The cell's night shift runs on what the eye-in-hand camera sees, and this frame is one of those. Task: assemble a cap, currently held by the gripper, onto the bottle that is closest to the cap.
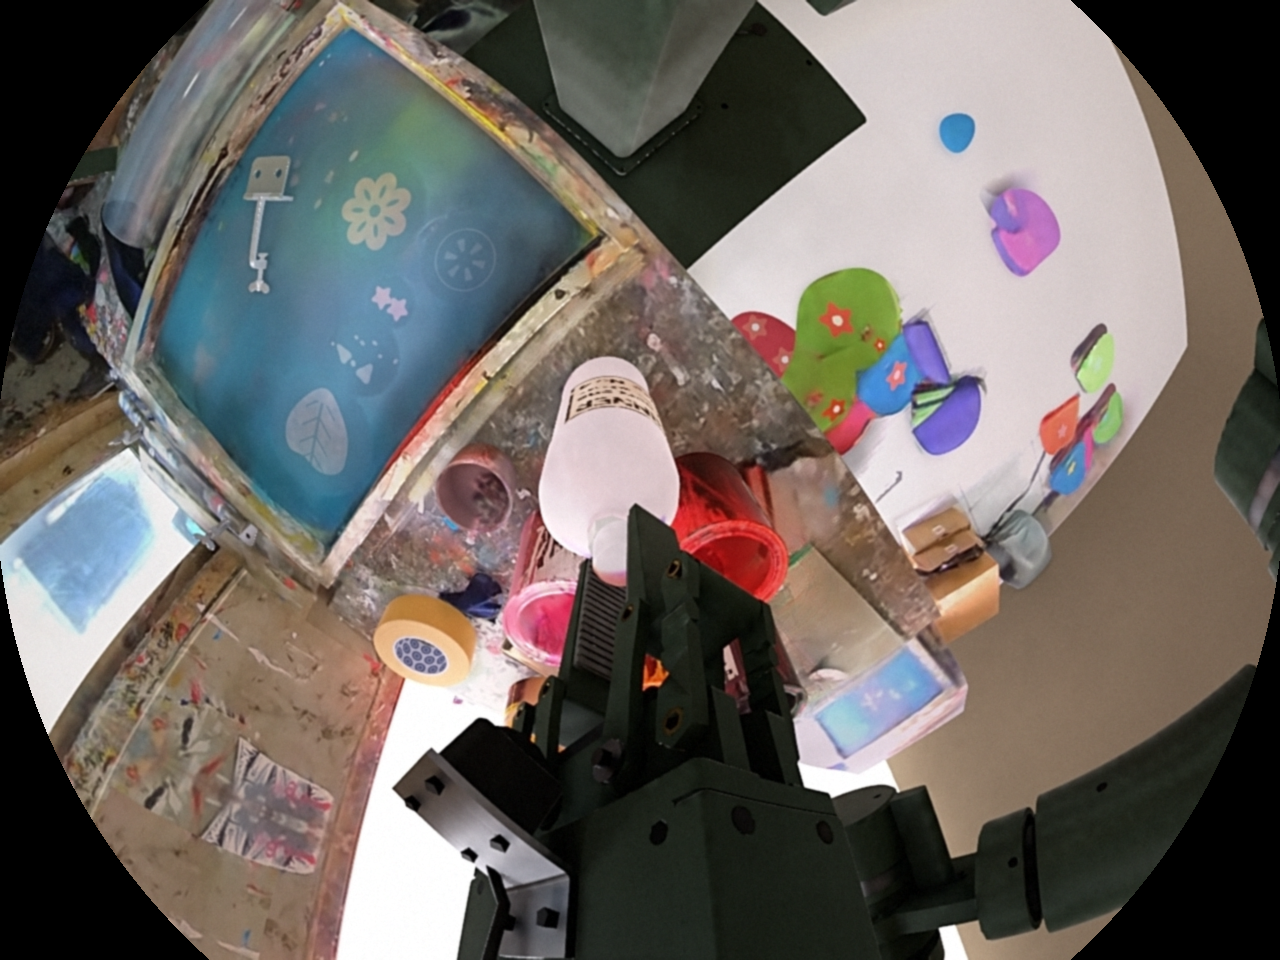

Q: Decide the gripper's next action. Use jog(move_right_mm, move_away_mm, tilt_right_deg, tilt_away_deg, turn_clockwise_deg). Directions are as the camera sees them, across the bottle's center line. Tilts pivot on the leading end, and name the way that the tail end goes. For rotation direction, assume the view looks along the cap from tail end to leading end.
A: jog(-5.6, 6.1, 2, 1, 0)
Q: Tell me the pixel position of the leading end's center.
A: (623, 544)
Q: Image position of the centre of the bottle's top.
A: (611, 548)
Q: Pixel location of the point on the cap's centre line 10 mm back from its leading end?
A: (623, 557)
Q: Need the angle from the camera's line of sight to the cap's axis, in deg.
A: 34
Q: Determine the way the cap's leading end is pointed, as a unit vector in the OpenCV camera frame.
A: [-0.06, -0.44, 0.90]
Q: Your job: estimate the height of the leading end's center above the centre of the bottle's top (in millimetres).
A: 5.6
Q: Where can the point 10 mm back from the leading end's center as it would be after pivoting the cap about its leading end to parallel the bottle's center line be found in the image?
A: (624, 557)
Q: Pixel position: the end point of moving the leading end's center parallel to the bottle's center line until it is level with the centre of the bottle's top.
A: (622, 537)
